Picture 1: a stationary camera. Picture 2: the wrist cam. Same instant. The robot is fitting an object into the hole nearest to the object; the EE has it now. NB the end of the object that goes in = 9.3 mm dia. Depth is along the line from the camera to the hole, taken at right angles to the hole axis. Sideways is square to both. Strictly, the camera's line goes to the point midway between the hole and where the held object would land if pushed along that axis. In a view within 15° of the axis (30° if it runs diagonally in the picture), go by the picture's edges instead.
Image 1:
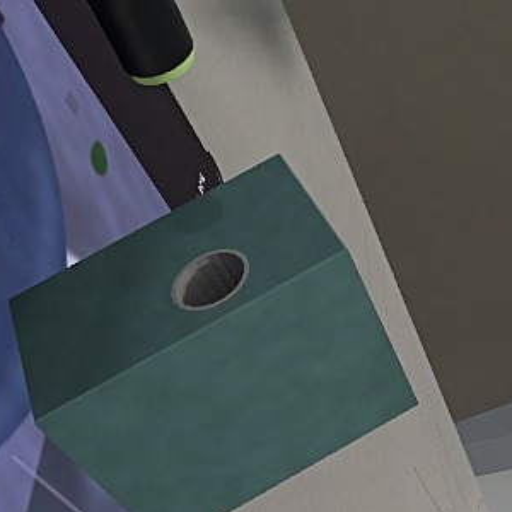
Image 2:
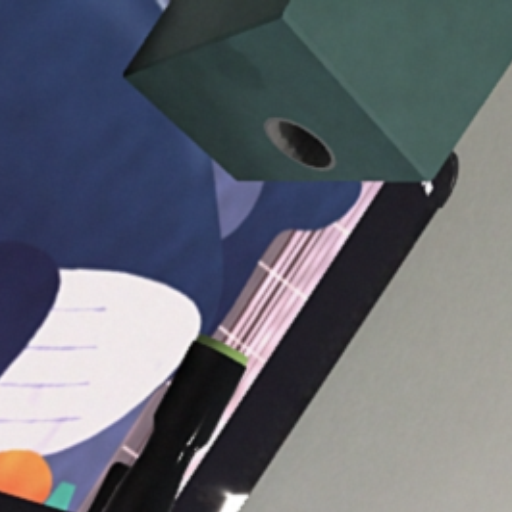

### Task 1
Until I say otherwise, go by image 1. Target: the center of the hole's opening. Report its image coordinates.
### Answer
[210, 279]

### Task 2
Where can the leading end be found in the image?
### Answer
[163, 63]

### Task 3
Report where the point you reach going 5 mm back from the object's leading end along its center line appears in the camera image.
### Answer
[145, 28]

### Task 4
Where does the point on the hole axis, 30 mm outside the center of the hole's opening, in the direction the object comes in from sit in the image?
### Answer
[107, 120]

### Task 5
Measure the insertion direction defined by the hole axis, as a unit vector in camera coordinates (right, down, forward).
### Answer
[0.27, 0.58, 0.76]

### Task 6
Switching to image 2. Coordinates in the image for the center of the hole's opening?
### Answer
[299, 144]

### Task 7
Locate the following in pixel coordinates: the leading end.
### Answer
[224, 346]

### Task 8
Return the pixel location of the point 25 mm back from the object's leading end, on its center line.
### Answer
[148, 490]

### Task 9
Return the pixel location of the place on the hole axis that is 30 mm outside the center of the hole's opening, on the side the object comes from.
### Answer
[196, 299]

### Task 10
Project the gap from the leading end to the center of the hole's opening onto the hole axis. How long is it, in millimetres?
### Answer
35 mm

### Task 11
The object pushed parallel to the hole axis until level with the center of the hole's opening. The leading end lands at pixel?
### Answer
[351, 155]

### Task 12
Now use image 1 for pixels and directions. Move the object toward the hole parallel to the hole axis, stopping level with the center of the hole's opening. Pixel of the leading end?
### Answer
[271, 259]

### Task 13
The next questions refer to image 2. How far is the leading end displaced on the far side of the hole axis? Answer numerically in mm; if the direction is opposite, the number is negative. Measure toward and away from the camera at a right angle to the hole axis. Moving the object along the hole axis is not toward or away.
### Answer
-7

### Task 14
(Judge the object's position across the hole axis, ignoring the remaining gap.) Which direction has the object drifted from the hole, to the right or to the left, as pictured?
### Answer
It has drifted to the right.

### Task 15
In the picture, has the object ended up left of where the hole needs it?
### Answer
No

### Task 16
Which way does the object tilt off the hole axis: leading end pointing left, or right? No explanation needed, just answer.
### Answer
Left

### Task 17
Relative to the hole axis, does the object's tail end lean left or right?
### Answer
Right

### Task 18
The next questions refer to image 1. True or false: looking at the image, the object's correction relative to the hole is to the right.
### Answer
False
